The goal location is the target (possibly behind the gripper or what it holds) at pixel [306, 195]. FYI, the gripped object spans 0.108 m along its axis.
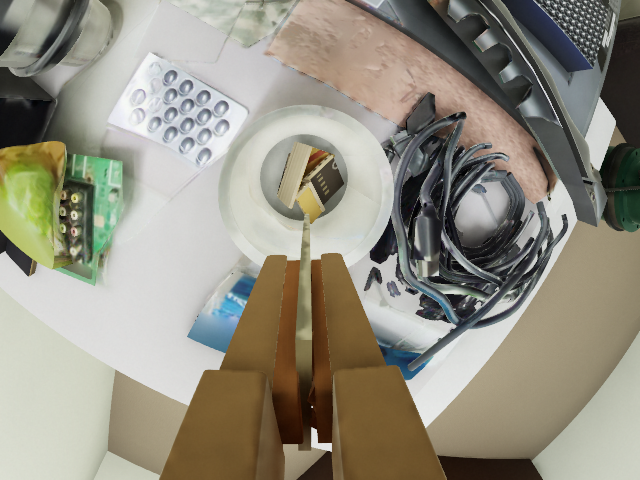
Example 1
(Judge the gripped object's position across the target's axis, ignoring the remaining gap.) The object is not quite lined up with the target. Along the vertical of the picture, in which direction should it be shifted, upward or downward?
Upward
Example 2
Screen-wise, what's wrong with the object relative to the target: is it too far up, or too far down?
It's too far down on the screen.
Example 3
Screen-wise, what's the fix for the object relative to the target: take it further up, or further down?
Take it further up on the screen.
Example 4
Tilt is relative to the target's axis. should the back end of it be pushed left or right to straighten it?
right
